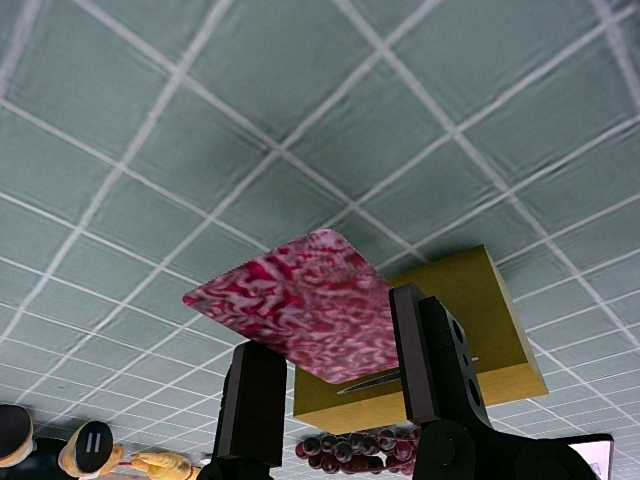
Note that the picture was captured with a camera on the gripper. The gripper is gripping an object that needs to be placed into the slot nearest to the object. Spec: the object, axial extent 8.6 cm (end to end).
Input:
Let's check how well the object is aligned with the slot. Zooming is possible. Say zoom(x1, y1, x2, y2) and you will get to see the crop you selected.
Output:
zoom(160, 90, 520, 450)
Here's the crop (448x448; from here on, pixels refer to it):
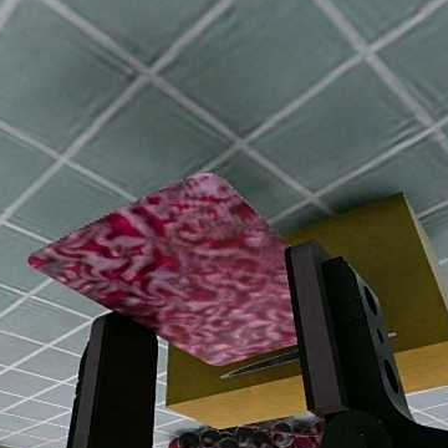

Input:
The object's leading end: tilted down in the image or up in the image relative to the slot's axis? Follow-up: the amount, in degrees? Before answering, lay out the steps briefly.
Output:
Leading end at [287, 347]
50 mm back along its center line: [200, 285]
If it were straight, that would be at [201, 284]
The difference has a component of 1.6 px down in the image
At about 3.8 px/mm, that's 1.6 / 3.8 = 0.4 mm
Its back end leans asin(0.4 / 50) = 0° that way
Final answer: 0°

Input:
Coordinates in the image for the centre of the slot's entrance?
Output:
[300, 354]

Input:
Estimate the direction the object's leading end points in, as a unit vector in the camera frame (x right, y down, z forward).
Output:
[0.58, 0.54, 0.61]

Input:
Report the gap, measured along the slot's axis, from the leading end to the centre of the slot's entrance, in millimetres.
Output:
9.1

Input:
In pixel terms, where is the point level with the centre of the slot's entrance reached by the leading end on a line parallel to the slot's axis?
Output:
[299, 356]

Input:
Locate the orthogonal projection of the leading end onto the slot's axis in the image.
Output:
[288, 345]

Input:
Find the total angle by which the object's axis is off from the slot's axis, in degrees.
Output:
0
